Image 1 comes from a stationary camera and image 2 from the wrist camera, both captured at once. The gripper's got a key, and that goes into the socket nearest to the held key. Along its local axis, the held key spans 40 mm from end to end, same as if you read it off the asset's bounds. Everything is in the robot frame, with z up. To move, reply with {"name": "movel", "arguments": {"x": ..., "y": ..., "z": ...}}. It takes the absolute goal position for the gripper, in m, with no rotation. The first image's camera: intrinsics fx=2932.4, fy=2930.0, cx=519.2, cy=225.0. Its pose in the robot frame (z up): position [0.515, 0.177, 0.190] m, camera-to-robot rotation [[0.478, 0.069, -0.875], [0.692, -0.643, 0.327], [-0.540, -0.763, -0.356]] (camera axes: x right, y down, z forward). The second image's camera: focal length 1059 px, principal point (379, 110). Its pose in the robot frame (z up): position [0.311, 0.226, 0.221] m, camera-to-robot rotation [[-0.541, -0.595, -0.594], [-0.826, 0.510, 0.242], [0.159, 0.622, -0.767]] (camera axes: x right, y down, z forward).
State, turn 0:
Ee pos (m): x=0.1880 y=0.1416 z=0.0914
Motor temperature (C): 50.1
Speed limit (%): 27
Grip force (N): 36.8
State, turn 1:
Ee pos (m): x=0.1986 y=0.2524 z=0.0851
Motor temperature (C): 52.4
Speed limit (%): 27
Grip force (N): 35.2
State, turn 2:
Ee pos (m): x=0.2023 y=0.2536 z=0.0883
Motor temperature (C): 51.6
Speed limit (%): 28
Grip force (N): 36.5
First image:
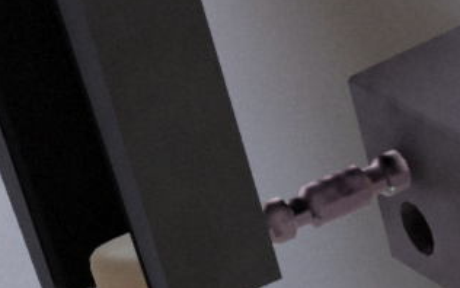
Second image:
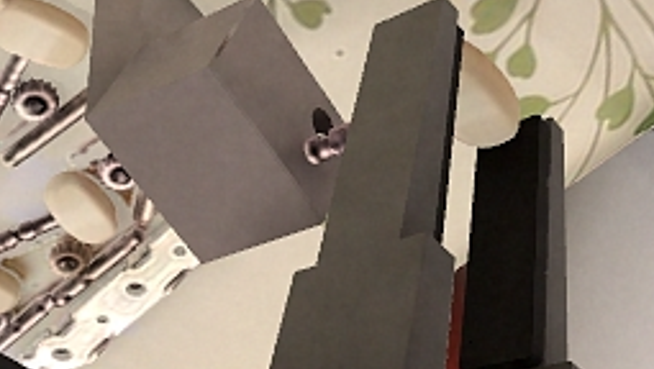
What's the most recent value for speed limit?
28%
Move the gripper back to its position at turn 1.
{"name": "movel", "arguments": {"x": 0.1986, "y": 0.2524, "z": 0.0851}}
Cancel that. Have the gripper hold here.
{"name": "movel", "arguments": {"x": 0.2023, "y": 0.2536, "z": 0.0883}}
